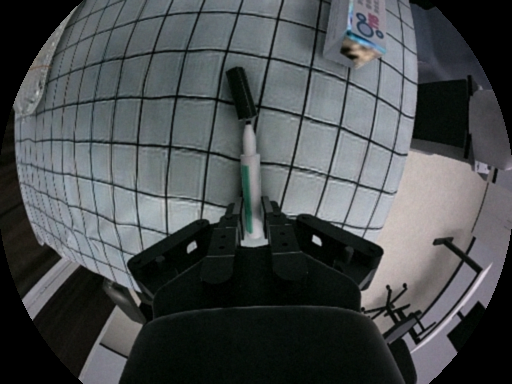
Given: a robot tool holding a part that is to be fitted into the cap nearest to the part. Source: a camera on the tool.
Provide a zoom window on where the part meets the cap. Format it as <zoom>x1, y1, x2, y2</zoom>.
<zoom>200, 70, 300, 170</zoom>
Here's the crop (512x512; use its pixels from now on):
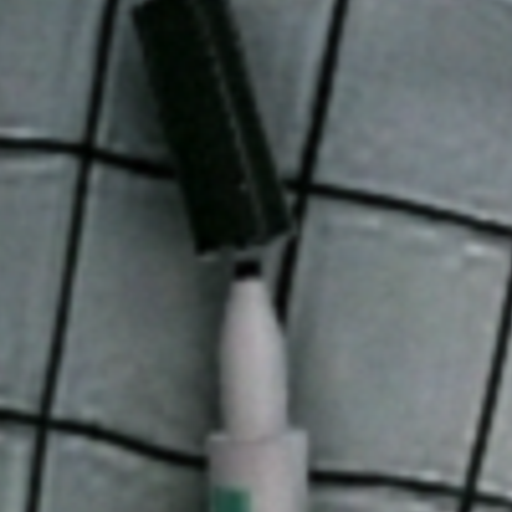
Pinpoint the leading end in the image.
(246, 259)
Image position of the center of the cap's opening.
(246, 246)
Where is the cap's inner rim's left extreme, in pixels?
(213, 255)
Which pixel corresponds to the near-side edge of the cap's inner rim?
(246, 243)
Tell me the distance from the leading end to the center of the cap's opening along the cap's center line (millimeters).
2 mm
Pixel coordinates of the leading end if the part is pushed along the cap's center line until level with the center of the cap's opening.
(243, 247)
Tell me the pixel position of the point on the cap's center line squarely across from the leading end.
(249, 258)
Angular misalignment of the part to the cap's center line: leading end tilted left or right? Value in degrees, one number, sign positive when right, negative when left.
+12
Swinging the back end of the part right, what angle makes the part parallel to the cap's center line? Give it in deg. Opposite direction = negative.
+12
